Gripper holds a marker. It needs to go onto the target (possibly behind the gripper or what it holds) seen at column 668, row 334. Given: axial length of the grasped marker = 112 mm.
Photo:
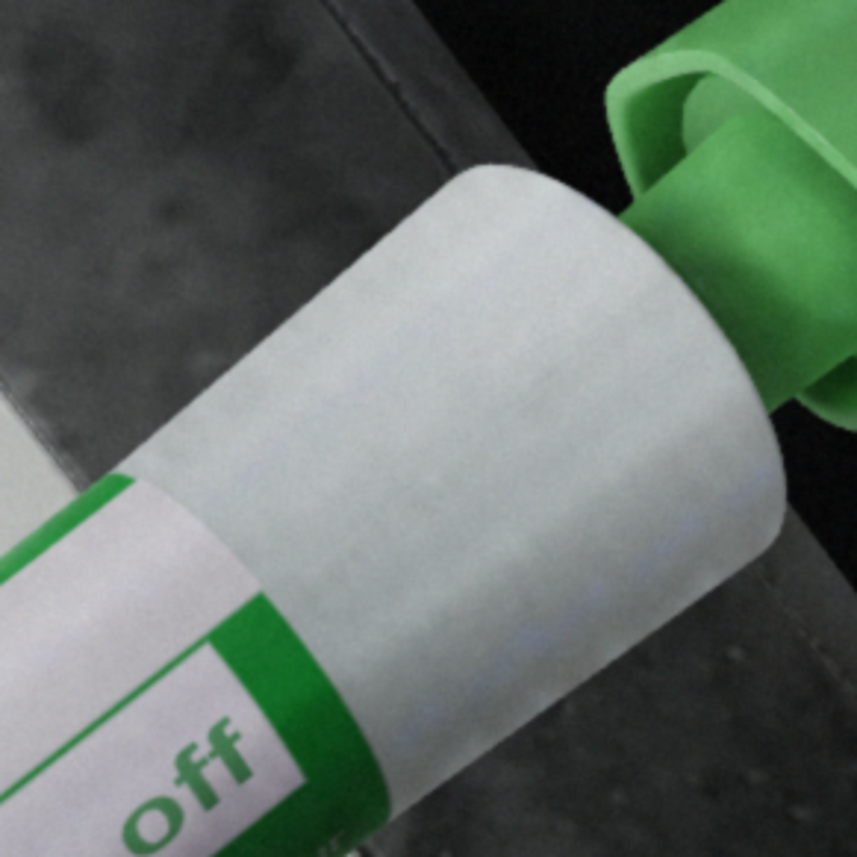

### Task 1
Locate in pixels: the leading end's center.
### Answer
(607, 364)
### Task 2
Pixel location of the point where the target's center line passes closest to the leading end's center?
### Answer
(620, 372)
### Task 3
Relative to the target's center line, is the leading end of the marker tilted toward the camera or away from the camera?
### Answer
away
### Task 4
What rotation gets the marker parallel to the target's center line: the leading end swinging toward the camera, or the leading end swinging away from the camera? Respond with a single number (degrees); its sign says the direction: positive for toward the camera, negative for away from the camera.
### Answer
+5.0
